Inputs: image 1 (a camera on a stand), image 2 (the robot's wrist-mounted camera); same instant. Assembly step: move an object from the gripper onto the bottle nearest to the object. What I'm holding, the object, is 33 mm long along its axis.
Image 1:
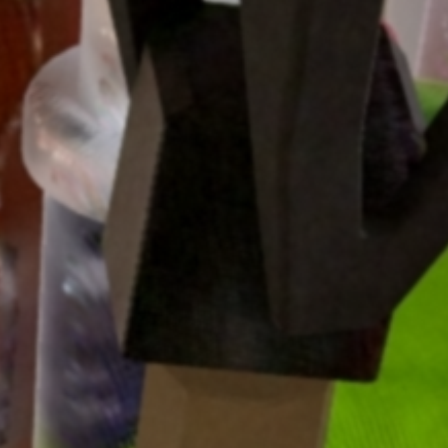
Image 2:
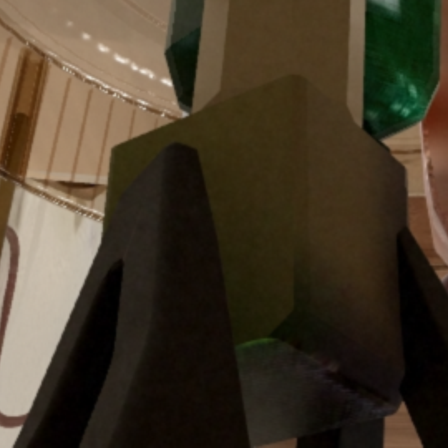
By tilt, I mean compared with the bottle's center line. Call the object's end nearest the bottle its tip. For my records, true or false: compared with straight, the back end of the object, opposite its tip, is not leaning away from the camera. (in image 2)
True
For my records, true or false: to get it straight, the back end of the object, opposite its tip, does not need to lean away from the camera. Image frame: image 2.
False
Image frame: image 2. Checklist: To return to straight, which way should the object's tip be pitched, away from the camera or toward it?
The tip should be pitched 4° toward the camera.
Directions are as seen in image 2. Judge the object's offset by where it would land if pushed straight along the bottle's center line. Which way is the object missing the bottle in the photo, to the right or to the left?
It's missing it to the left.
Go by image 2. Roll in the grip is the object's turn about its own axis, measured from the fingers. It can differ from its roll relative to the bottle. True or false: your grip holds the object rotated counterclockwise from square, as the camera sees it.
False
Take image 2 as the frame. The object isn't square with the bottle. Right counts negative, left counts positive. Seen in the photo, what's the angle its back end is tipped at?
-2°
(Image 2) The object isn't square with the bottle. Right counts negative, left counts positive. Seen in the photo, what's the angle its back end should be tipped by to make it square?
2°
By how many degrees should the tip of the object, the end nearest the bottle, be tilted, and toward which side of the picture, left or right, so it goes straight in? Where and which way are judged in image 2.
2° to the right
